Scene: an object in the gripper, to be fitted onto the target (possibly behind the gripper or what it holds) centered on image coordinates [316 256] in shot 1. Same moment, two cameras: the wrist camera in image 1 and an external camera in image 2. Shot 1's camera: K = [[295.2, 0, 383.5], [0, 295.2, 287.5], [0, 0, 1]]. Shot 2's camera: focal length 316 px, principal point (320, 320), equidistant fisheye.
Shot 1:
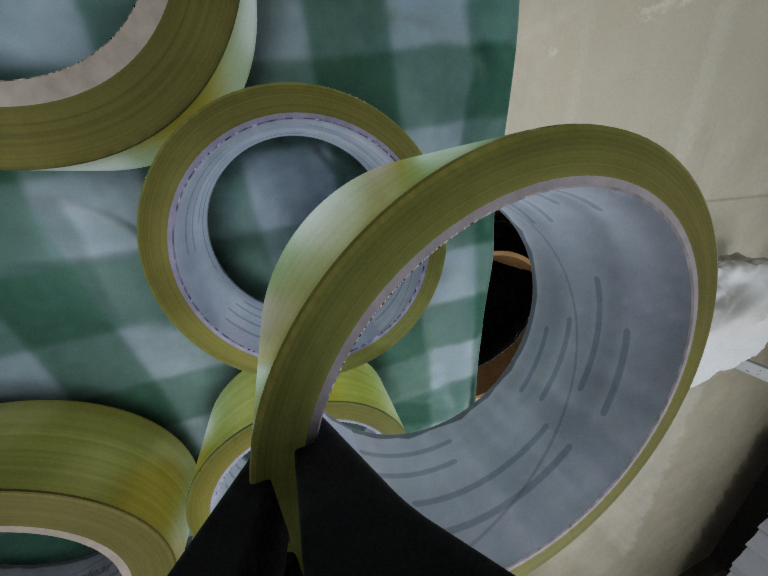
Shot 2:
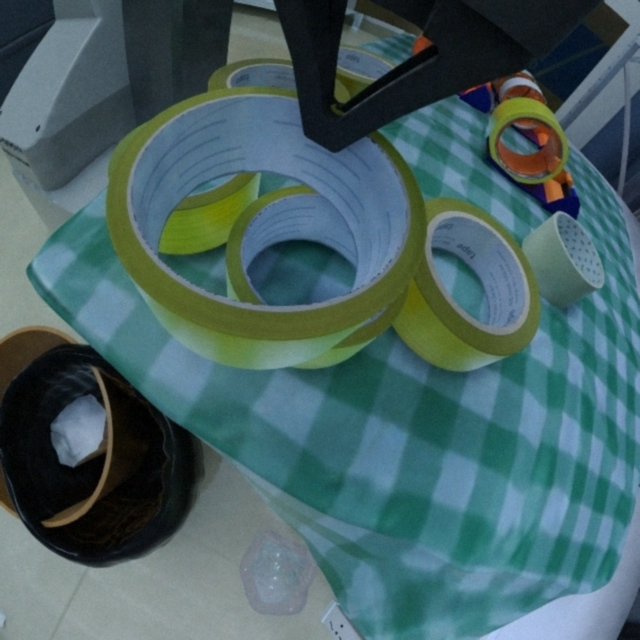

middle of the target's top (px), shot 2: (323, 254)
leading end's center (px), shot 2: (260, 247)
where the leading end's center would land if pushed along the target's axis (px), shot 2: (256, 274)

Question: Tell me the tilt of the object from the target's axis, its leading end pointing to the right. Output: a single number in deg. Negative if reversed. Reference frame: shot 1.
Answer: -2

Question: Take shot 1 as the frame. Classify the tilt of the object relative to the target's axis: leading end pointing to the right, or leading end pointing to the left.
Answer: left
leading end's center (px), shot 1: (428, 325)
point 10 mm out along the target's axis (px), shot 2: (329, 242)
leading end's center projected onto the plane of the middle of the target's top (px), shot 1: (402, 298)

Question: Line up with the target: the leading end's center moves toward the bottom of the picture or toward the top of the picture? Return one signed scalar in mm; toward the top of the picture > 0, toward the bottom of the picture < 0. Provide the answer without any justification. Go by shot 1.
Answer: 17.6

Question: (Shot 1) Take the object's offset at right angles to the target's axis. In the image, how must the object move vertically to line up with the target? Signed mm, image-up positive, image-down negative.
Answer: +17.6 mm
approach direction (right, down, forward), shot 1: [-0.31, -0.35, 0.88]
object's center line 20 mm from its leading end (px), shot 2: (266, 215)

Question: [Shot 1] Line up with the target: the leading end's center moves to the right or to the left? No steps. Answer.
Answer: left

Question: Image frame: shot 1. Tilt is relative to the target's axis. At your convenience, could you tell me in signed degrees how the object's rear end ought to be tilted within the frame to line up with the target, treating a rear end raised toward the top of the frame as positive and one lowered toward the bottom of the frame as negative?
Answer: -3°

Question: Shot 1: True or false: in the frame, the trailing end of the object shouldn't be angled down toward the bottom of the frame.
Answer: False
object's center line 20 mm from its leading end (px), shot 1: (469, 360)
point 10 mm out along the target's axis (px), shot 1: (320, 265)
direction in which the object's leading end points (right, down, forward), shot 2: [-0.27, 0.30, 0.92]
